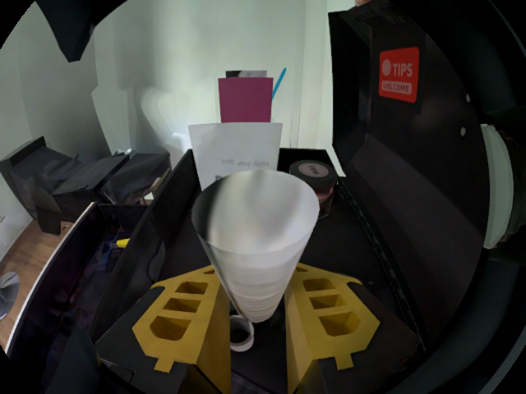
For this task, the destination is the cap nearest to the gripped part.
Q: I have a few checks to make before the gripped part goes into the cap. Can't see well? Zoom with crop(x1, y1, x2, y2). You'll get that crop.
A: crop(180, 210, 320, 350)
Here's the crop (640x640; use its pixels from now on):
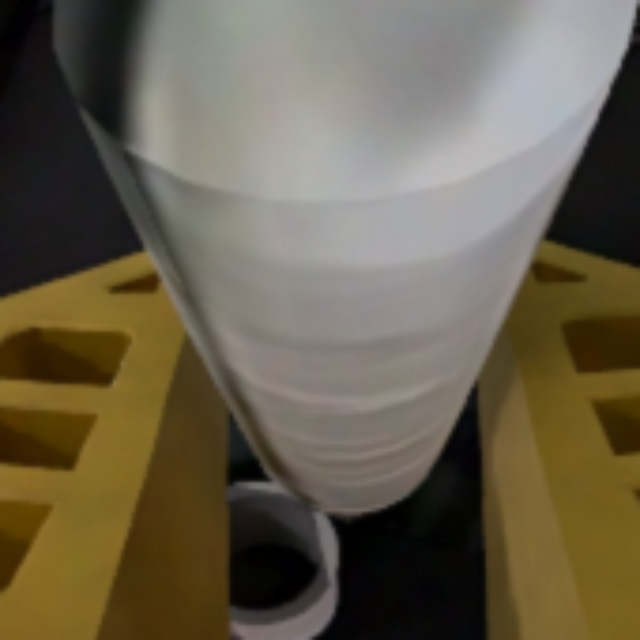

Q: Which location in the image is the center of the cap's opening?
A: (257, 552)

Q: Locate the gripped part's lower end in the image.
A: (346, 467)

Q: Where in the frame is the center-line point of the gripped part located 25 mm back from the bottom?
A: (346, 420)

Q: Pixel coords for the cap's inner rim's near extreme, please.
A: (264, 611)

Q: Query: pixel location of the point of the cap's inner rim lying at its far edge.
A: (250, 496)

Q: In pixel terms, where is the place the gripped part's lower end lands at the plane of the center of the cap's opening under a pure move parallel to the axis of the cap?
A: (346, 479)

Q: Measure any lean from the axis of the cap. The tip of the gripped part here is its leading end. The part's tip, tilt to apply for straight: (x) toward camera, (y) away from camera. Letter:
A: x

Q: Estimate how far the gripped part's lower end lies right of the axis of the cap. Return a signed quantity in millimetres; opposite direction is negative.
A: +14.7

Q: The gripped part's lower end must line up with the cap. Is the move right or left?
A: left

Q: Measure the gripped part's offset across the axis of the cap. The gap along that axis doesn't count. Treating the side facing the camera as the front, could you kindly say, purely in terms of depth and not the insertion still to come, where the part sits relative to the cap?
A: Behind it

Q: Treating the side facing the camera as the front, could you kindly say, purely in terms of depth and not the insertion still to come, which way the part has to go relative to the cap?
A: Toward the front
